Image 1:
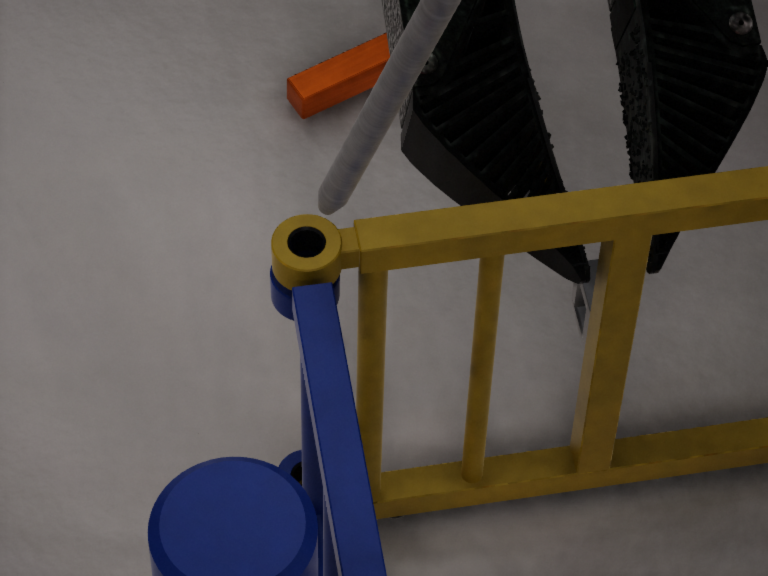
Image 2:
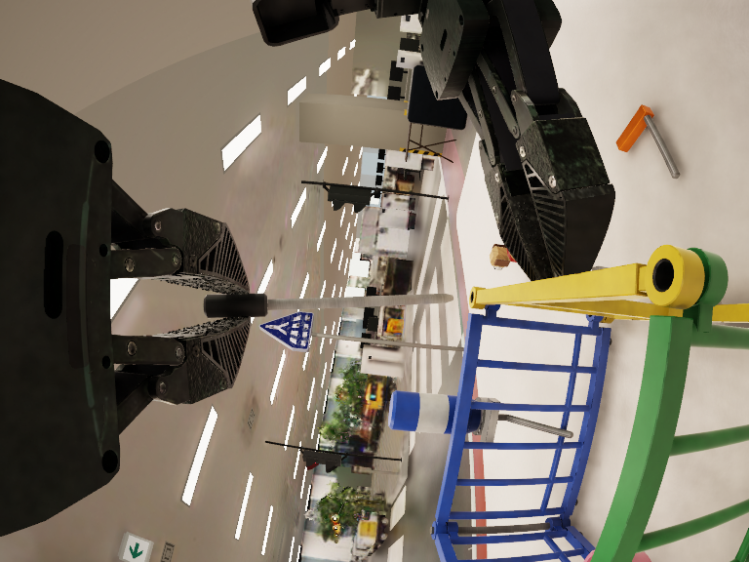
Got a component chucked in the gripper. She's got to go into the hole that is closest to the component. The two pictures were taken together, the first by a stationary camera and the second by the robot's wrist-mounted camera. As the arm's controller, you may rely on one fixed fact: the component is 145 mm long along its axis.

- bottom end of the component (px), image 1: (326, 207)
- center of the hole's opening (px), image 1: (306, 241)
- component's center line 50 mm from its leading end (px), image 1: (401, 71)
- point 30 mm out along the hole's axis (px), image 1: (305, 148)
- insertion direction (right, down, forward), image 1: [-0.02, 0.57, 0.82]
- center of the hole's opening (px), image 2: (472, 297)
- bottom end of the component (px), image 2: (452, 297)
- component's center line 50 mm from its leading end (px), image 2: (373, 301)
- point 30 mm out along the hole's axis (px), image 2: (425, 291)
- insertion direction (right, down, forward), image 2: [0.99, 0.12, 0.01]
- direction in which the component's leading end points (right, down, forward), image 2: [0.97, -0.02, 0.26]
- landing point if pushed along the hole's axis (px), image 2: (473, 300)
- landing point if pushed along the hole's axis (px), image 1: (326, 248)
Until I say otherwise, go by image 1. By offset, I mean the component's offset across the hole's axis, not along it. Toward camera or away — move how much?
1.5 mm away from the camera.
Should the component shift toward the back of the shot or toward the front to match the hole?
Toward the back
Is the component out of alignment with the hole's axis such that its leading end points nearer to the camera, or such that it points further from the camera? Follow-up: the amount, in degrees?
further, 7°
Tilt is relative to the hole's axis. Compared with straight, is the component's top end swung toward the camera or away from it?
The top end is swung toward the camera.
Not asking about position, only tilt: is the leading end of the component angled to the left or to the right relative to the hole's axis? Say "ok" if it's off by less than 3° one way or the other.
left
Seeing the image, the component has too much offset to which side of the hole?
The right
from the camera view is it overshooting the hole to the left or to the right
to the right
